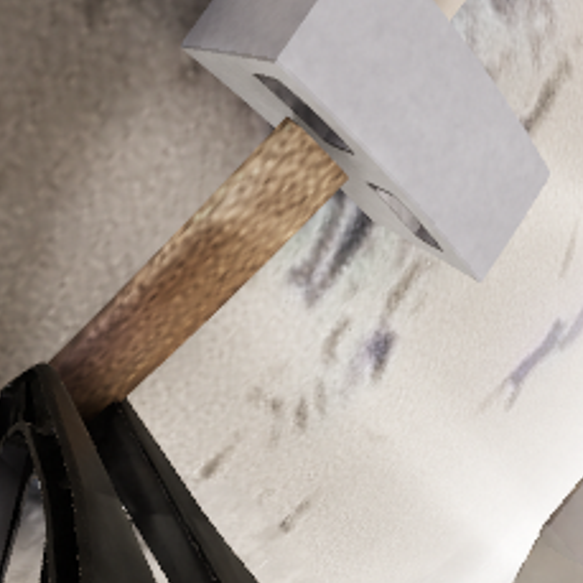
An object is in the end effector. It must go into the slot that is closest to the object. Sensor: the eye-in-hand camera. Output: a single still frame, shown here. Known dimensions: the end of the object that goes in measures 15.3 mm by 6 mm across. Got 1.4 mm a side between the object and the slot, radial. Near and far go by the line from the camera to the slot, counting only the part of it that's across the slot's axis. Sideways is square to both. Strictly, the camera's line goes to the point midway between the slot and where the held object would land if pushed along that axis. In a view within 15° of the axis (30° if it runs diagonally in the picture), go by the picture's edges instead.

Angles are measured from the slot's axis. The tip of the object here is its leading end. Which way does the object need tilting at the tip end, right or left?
Left
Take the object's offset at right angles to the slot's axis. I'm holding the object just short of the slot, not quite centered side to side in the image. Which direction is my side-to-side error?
Rightward.
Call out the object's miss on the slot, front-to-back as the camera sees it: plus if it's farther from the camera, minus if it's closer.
+4.6 mm
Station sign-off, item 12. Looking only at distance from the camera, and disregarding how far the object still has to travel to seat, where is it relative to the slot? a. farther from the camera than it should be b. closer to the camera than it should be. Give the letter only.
a
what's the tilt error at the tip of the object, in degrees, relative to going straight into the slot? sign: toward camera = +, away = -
+9°
